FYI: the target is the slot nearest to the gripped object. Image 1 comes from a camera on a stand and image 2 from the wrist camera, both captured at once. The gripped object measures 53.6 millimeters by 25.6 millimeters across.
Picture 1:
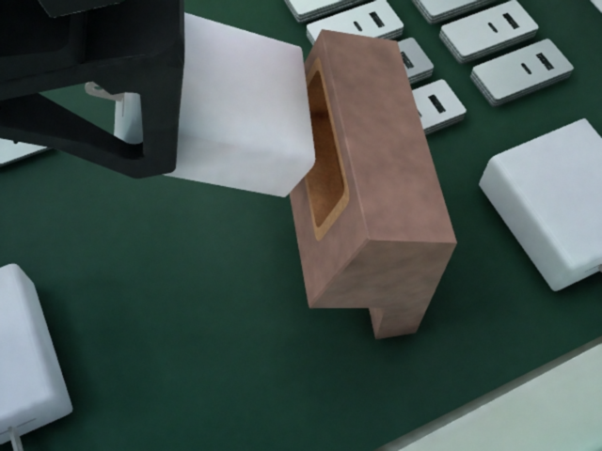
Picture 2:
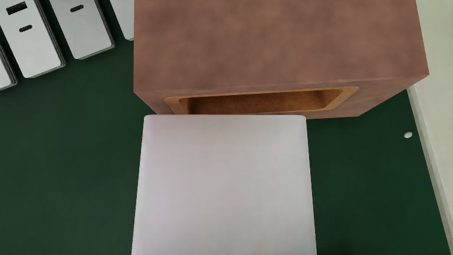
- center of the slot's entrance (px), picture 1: (317, 147)
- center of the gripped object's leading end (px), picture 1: (292, 121)
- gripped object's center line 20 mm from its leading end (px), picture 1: (242, 109)
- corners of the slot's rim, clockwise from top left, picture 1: (318, 66), (345, 191), (317, 230), (294, 111)
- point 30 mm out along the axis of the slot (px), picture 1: (238, 140)
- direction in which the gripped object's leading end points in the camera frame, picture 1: [0.88, 0.15, 0.44]
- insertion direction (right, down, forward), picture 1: [0.93, 0.04, 0.37]
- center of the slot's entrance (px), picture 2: (258, 104)
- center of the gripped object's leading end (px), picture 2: (225, 126)
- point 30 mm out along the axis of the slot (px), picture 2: (264, 188)
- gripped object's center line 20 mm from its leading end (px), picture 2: (224, 182)
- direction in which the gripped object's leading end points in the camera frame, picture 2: [0.00, -0.95, 0.31]
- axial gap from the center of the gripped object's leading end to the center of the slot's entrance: 7 mm
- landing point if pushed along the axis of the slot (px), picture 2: (224, 107)
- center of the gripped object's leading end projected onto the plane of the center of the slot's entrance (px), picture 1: (311, 123)
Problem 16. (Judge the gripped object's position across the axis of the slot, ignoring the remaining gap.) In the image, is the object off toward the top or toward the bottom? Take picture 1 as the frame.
Top
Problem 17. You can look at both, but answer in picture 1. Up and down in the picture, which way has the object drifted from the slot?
Up
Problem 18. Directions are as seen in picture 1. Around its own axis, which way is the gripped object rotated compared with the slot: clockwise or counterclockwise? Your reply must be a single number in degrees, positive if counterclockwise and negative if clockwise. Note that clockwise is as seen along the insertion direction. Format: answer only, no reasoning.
-2
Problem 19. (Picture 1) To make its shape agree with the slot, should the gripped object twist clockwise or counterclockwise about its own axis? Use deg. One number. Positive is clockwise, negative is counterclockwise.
-2
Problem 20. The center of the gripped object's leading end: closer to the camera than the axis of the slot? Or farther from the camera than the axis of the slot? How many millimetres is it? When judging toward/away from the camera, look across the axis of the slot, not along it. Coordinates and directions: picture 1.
9 mm farther
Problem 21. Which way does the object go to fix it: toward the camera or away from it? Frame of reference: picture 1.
Toward the camera, 9 mm.
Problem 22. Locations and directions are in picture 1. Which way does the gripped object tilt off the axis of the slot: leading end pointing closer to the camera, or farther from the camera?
farther
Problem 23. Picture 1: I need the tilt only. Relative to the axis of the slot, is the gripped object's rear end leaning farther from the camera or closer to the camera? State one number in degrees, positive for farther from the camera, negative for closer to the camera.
-4
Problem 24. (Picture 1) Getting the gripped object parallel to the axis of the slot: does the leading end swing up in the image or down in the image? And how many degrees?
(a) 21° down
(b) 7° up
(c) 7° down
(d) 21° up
b
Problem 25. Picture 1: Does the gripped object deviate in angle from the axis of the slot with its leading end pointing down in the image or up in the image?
down
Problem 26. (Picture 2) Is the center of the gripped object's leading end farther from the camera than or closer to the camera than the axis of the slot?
farther
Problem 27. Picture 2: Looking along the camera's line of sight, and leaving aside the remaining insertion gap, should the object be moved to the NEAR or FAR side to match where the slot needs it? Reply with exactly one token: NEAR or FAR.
NEAR
